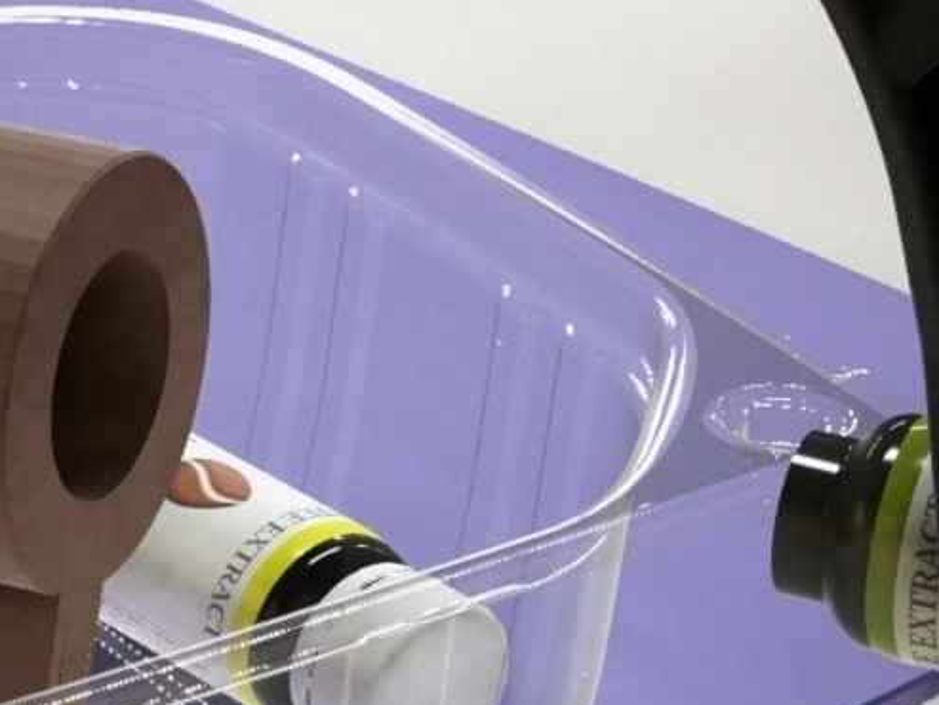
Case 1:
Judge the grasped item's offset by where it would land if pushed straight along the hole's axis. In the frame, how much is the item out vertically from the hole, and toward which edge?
1 mm, toward the top edge
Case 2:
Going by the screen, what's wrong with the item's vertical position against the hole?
It's high
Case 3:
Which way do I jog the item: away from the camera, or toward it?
away
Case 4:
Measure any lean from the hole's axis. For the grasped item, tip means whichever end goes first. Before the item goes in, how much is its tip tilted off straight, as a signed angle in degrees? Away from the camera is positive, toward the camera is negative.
-3°
